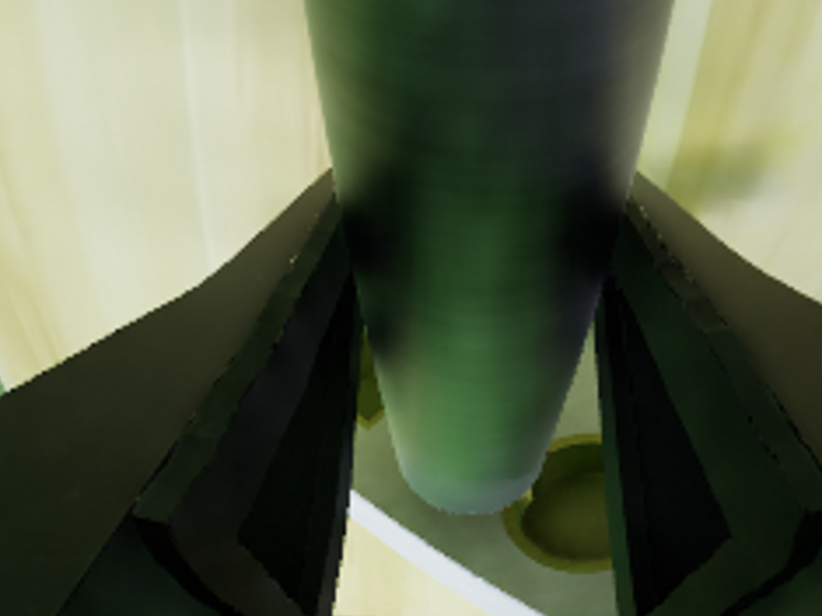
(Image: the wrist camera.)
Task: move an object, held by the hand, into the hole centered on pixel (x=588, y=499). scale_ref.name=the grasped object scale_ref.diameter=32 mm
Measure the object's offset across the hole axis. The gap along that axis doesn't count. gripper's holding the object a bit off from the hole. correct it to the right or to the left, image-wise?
to the right
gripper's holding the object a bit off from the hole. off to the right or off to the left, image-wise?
to the left
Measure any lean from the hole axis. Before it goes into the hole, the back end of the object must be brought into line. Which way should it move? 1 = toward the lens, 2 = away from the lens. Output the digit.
2
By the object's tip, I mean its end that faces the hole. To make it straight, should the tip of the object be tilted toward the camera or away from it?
The tip should be tilted 16° toward the camera.
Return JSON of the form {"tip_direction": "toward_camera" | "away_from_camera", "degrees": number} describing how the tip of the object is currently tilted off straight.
{"tip_direction": "away_from_camera", "degrees": 16}
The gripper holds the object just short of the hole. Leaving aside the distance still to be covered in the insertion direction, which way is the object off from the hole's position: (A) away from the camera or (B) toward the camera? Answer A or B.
A
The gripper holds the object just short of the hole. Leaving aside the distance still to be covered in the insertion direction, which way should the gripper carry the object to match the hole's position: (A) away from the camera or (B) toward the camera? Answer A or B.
B
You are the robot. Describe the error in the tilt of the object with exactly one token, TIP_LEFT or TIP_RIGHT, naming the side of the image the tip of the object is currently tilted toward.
TIP_LEFT
